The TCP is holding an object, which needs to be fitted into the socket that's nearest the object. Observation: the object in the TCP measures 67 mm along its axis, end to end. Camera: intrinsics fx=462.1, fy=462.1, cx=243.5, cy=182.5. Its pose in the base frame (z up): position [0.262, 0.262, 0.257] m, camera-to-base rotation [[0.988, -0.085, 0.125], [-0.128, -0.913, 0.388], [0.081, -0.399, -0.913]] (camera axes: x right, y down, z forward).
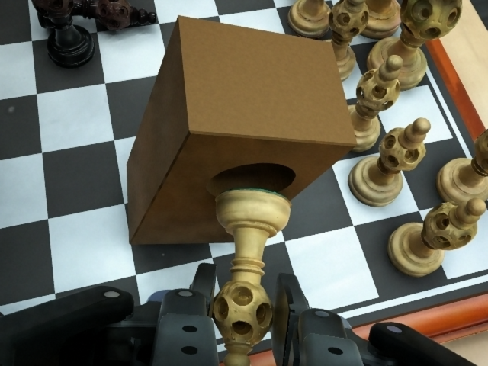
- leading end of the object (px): (253, 200)
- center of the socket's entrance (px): (251, 183)
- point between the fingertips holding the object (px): (243, 296)
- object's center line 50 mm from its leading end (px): (241, 336)
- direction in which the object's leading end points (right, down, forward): [0.09, -0.92, 0.38]
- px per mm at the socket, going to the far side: 1.0
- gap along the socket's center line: 4 mm
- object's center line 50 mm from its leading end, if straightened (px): (273, 335)
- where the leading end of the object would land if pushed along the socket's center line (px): (252, 191)
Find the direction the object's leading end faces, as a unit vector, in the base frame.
[0.22, 0.98, 0.03]
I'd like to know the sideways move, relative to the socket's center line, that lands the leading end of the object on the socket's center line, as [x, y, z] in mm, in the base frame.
[-1.2, 0.0, 8.8]
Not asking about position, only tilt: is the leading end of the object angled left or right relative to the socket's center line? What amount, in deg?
right, 13°
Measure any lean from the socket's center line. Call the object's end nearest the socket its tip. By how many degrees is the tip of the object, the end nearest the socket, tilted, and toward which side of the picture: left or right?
13° to the right
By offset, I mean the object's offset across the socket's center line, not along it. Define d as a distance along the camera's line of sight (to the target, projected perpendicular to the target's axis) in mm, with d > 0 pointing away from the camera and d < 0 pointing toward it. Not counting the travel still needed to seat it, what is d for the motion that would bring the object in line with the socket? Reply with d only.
-9
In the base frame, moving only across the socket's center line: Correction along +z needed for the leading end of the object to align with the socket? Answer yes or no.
yes
